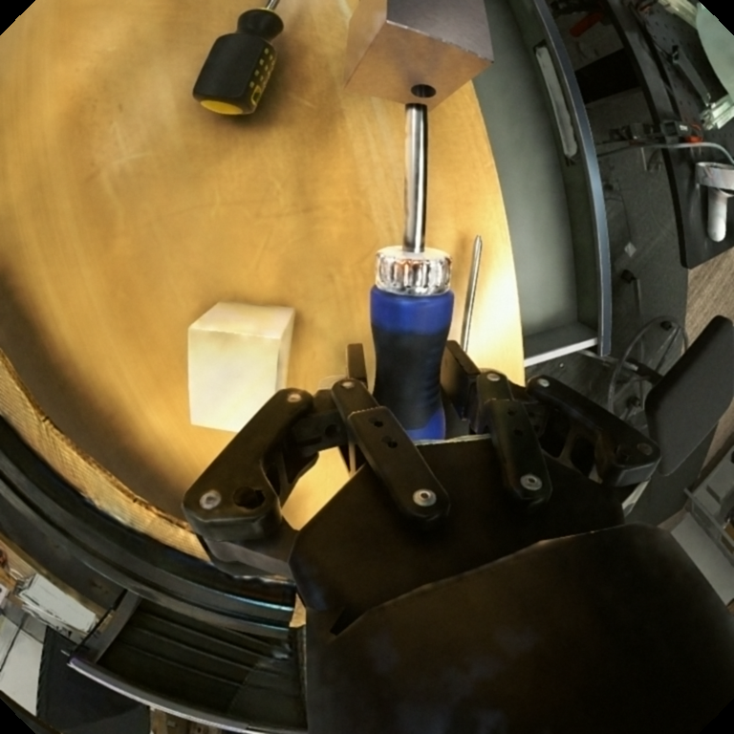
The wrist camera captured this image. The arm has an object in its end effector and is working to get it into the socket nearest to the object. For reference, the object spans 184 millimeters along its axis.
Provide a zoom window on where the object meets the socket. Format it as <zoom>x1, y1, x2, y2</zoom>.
<zoom>340, 60, 470, 190</zoom>
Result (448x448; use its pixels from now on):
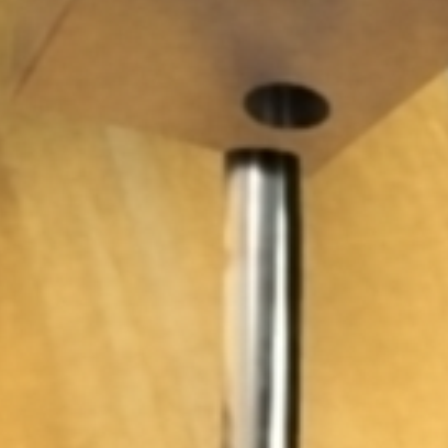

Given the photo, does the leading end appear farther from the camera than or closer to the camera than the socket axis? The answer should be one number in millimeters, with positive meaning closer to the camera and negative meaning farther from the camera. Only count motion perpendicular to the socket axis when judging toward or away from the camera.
-2

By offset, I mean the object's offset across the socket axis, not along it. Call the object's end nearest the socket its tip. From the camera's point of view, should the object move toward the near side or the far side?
Toward the near side.

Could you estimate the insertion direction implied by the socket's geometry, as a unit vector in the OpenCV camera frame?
[0.04, -0.98, -0.19]

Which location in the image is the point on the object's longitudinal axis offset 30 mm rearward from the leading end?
[259, 421]

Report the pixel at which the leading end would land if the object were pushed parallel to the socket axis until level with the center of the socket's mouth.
[261, 115]

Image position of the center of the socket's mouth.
[286, 107]

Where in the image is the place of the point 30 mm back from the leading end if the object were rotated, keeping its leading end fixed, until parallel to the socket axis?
[260, 402]

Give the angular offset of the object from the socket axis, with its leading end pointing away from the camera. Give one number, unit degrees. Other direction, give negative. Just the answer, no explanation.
-18.9

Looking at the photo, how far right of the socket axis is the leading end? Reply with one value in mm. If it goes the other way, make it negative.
-3

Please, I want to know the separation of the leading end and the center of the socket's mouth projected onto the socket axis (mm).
6 mm

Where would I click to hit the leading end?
[261, 155]

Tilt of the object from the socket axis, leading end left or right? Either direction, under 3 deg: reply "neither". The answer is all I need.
neither

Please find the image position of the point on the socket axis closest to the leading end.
[287, 147]
